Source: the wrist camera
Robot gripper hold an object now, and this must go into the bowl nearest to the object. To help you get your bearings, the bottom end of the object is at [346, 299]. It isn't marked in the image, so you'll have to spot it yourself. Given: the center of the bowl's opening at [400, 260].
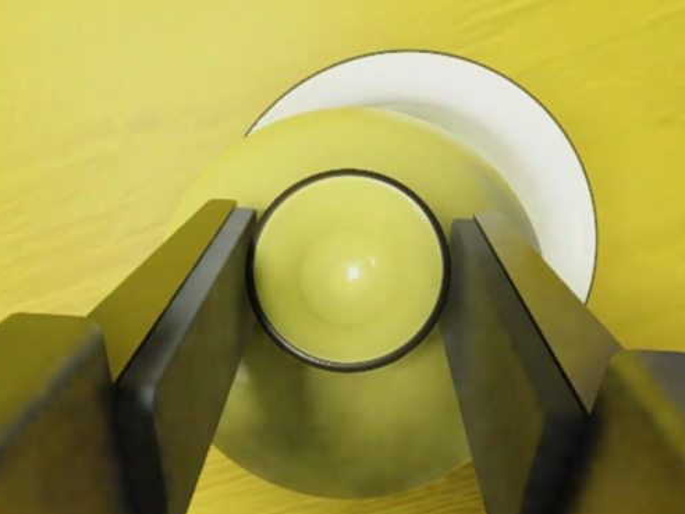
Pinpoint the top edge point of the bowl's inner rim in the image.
[406, 60]
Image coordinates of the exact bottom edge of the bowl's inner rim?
[394, 433]
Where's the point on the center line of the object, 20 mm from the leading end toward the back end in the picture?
[347, 282]
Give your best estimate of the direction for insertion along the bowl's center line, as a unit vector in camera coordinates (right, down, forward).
[0.05, -0.22, 0.97]
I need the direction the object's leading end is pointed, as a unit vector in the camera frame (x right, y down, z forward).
[0.05, 0.07, 1.00]
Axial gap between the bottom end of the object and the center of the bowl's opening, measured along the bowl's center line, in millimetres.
Can't tell exactly when looking along the axis: roughly 14 to 28 mm. A side view would settle it.
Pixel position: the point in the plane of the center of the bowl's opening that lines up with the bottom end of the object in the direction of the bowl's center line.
[346, 282]
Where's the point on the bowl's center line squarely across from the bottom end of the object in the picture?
[412, 272]
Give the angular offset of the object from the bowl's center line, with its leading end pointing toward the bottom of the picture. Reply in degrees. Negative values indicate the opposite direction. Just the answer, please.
17
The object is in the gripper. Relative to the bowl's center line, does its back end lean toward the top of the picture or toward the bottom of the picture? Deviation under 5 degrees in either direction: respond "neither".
Up
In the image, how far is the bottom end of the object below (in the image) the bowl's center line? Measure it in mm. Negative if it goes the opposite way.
5
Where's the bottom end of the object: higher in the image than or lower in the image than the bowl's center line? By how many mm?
5 mm lower
